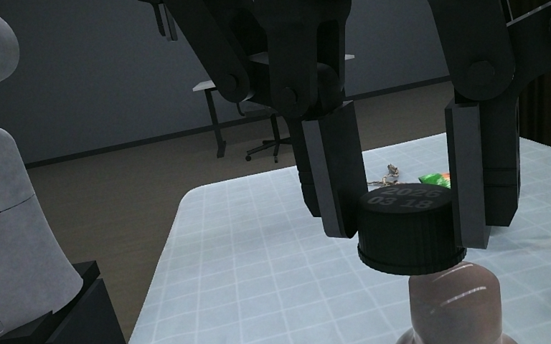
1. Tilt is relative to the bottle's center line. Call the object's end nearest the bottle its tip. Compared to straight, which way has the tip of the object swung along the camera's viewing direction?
Toward the camera

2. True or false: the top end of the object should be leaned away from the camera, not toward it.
False

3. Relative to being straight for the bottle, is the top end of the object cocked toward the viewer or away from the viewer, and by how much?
Away from the viewer, 4°

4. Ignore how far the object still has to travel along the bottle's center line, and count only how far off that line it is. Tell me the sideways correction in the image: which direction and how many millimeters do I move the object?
Right, 10.7 mm

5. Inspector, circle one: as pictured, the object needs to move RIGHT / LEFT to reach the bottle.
Right
